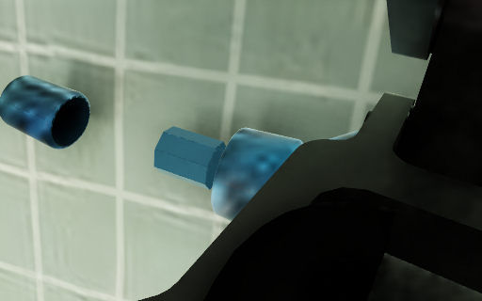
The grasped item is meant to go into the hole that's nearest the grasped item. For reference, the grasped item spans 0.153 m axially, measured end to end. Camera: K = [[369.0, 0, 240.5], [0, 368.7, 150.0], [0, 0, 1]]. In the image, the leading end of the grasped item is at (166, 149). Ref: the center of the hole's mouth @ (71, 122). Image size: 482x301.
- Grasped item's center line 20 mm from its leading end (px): (226, 169)
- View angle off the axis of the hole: 56 degrees
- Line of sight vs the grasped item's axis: 63 degrees
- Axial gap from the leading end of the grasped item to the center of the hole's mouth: 30.8 mm
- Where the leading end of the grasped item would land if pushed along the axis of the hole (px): (81, 113)
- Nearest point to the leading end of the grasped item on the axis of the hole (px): (158, 159)
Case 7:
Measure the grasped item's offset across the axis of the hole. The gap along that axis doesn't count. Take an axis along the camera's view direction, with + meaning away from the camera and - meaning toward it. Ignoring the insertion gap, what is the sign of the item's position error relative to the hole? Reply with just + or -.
+
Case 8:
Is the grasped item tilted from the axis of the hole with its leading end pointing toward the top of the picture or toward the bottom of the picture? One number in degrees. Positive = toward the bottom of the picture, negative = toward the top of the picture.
4
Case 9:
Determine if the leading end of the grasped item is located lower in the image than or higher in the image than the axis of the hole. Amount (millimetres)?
Higher, 3.8 mm
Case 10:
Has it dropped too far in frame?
No
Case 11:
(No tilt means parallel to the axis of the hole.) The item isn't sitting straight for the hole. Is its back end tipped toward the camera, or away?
Toward
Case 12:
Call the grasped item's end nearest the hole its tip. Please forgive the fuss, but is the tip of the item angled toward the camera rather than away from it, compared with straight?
No
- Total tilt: 8 degrees
